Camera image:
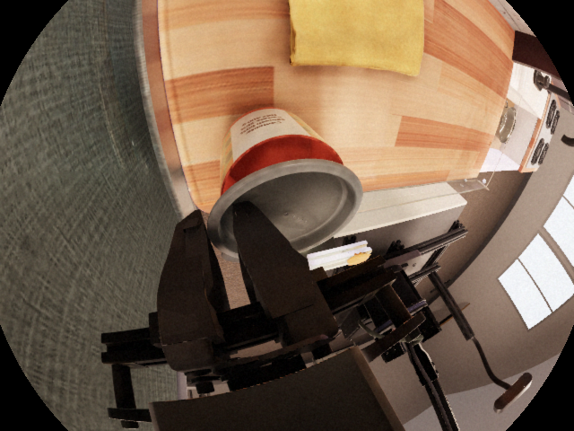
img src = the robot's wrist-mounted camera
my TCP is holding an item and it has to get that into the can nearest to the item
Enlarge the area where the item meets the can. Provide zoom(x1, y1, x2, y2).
zoom(140, 40, 390, 290)
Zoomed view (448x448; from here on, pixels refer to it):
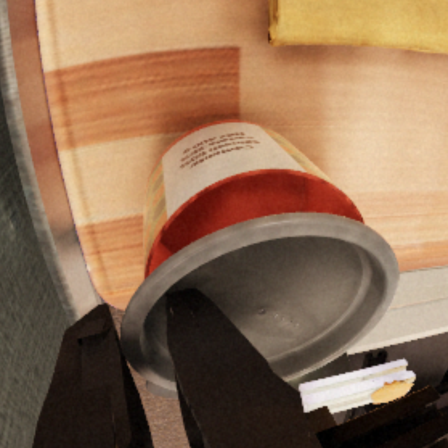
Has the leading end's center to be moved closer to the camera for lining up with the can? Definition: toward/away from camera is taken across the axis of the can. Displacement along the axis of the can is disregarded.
No
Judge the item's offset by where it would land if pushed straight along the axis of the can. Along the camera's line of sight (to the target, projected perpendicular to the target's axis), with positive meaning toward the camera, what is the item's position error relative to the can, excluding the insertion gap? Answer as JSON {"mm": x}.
{"mm": 3.6}
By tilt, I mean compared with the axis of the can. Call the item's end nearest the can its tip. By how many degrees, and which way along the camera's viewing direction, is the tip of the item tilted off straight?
13° toward the camera
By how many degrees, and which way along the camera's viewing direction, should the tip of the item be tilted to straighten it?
13° away from the camera
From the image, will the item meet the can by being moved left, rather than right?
No
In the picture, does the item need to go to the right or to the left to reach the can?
It needs to go to the right.
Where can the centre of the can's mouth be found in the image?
[263, 281]
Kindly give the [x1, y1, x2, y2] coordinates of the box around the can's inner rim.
[148, 173, 365, 359]
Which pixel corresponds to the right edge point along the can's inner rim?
[365, 239]
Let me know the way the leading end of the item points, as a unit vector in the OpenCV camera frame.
[-0.27, -0.80, 0.54]
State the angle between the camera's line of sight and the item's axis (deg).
57°
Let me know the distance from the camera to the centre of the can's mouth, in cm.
10.2 cm
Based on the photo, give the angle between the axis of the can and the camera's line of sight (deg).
40°
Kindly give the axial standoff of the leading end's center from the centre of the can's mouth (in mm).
12.9 mm
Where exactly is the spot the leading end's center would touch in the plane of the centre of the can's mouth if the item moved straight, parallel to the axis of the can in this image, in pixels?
[248, 276]
